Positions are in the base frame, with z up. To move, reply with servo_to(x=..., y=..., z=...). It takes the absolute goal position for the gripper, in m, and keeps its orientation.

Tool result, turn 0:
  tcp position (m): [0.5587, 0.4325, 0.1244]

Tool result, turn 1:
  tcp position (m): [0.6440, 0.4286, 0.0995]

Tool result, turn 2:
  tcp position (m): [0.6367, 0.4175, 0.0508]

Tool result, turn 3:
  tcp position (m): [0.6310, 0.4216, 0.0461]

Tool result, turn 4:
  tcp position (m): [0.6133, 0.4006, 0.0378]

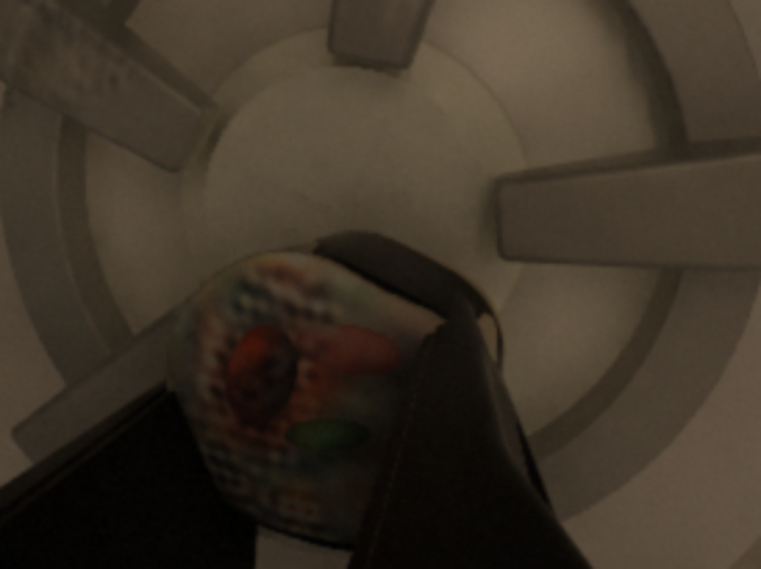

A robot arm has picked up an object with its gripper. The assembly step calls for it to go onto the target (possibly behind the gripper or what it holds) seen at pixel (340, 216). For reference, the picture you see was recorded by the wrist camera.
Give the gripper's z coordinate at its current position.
0.0378
